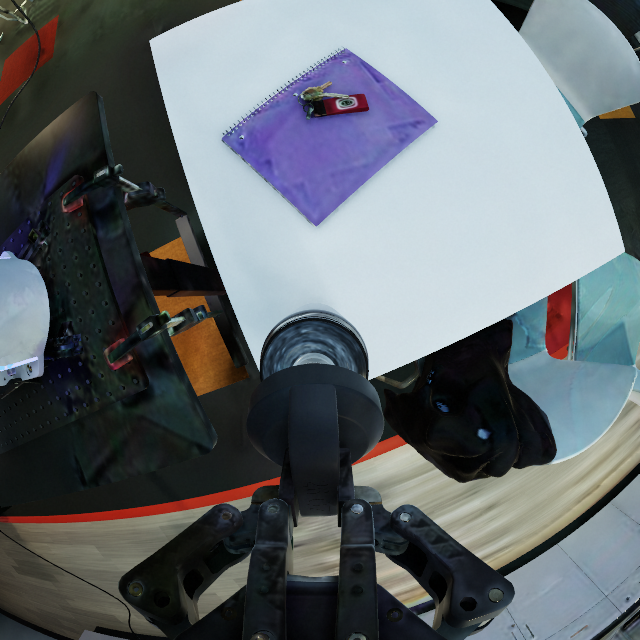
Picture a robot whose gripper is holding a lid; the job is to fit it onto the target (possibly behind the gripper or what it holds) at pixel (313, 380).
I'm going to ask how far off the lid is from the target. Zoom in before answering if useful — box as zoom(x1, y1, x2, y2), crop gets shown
zoom(220, 310, 420, 510)
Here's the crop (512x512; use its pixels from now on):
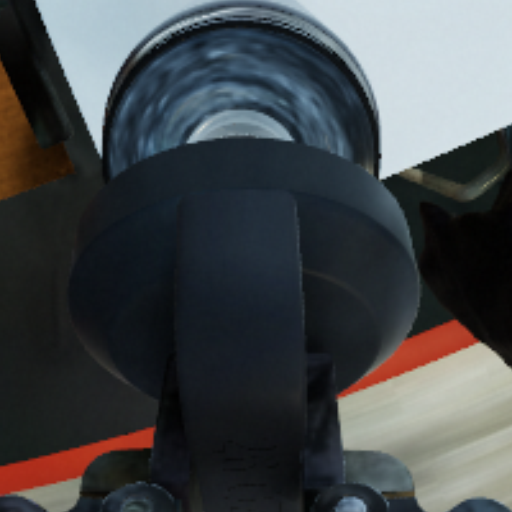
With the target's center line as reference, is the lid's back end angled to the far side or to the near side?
Far side
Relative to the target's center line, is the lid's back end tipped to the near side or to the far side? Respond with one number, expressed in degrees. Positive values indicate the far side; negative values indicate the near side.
27
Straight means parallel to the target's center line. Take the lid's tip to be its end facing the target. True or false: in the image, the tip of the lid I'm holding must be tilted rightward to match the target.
True
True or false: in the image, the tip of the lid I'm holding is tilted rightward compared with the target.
False
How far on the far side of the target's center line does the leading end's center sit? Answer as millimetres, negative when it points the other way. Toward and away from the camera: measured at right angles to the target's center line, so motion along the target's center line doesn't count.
13.2
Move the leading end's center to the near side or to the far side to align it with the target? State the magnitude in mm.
13.2 mm to the near side
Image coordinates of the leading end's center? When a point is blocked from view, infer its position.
[242, 264]
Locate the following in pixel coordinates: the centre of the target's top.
[240, 179]
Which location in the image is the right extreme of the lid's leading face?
[407, 260]
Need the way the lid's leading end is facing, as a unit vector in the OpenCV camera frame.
[-0.03, -0.53, 0.85]
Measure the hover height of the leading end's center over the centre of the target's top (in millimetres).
24.0
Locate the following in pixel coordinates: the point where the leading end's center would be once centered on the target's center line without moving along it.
[239, 208]
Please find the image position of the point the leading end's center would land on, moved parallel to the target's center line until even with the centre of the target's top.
[243, 229]
